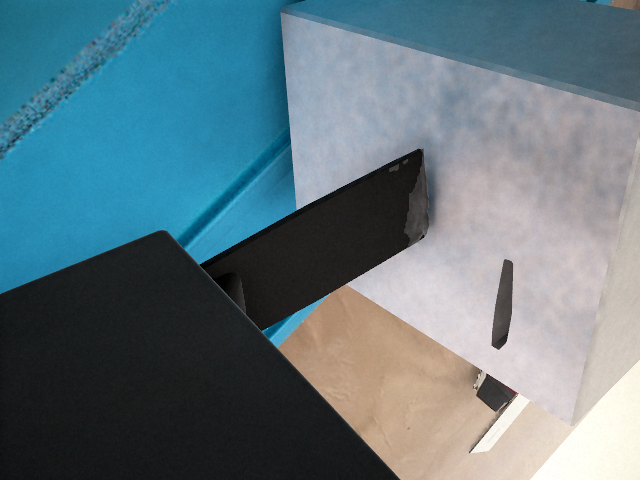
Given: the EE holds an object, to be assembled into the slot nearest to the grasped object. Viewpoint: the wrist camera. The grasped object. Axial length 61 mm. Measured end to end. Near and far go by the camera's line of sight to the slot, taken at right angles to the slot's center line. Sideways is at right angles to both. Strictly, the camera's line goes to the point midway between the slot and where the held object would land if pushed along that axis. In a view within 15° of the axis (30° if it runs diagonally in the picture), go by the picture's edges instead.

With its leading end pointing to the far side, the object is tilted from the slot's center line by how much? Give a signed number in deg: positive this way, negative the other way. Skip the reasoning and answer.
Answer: -1
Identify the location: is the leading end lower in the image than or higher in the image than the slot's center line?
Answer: Higher
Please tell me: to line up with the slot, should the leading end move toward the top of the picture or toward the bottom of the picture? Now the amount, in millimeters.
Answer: 18.6 mm down
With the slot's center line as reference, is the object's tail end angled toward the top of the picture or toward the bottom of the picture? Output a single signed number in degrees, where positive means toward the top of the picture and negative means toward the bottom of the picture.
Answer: 0
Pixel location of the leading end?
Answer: (428,193)
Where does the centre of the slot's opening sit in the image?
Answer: (503,307)
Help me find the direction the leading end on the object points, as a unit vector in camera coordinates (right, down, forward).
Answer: [0.76, -0.41, 0.51]
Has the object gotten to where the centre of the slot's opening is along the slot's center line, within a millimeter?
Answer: Yes
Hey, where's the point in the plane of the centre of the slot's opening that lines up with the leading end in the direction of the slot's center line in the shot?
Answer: (431,191)
